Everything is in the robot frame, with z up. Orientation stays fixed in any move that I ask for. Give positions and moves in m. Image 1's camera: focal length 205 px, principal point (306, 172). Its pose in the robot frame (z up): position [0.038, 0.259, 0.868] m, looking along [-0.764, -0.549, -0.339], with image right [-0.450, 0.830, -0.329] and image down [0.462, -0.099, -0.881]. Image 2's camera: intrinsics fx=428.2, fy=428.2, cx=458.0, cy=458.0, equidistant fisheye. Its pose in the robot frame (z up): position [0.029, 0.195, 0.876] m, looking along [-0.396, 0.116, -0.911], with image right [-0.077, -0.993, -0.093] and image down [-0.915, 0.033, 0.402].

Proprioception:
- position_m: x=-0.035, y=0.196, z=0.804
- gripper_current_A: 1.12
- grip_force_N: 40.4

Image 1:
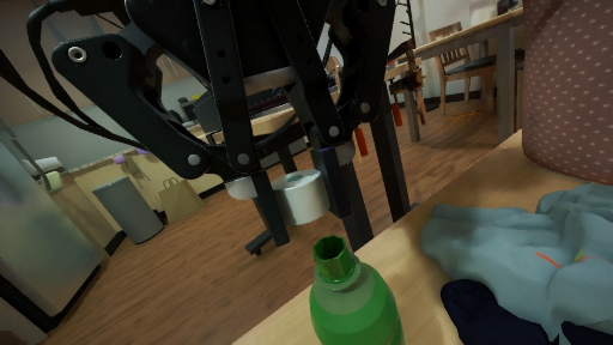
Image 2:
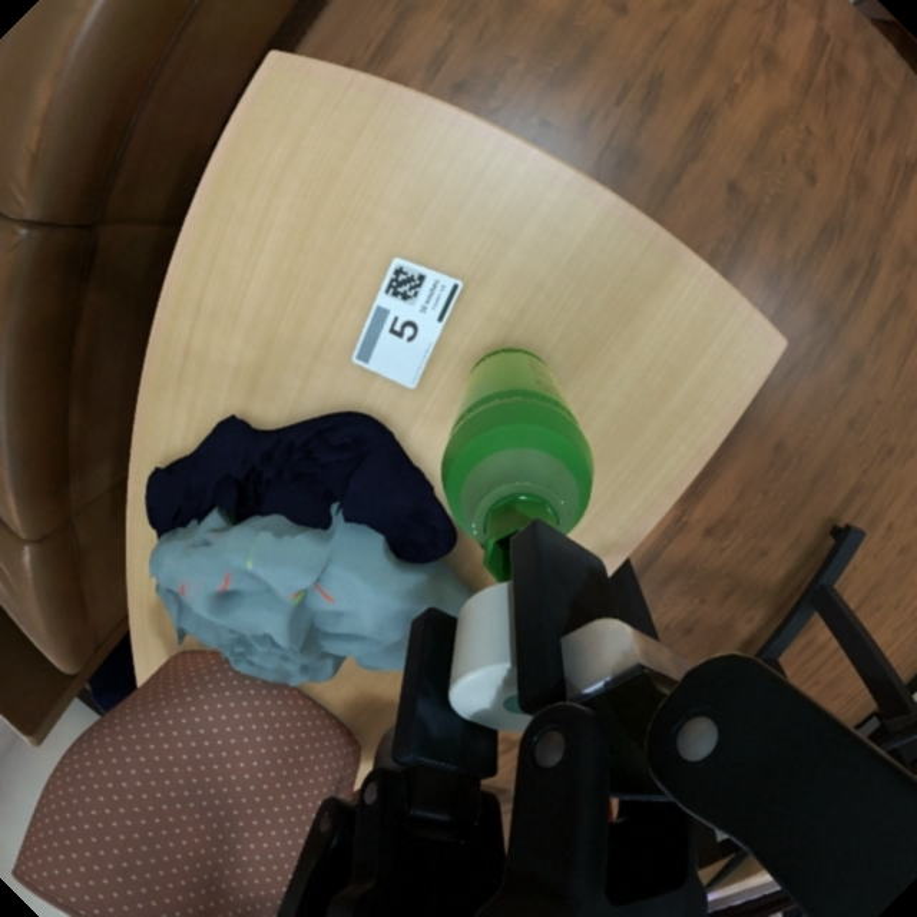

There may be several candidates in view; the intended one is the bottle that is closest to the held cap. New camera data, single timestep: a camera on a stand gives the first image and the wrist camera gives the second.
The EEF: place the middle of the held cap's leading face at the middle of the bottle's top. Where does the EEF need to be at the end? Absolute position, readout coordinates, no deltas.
x=-0.045, y=0.195, z=0.767
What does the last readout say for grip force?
40.4 N
